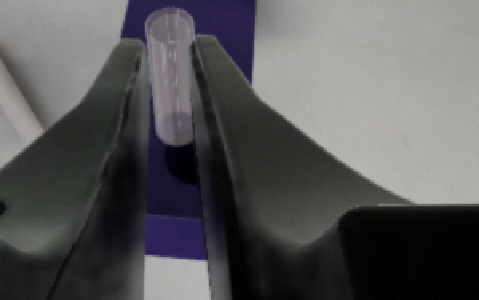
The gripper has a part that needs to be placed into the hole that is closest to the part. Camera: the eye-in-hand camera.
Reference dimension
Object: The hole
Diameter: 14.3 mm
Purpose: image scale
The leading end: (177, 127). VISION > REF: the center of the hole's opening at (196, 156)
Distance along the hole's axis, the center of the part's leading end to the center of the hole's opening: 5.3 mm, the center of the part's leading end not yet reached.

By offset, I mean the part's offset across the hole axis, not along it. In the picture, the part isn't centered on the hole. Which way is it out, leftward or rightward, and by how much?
Leftward, 3.9 mm
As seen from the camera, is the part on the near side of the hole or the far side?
far
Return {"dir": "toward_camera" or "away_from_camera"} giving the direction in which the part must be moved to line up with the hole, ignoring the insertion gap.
{"dir": "toward_camera"}
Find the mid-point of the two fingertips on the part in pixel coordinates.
(169, 30)
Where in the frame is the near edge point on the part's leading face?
(178, 146)
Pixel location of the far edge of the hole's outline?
(195, 129)
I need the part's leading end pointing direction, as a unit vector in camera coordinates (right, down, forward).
[0.03, 0.70, 0.71]
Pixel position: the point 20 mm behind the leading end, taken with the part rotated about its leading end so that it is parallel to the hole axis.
(174, 72)
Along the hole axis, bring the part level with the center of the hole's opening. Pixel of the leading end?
(178, 140)
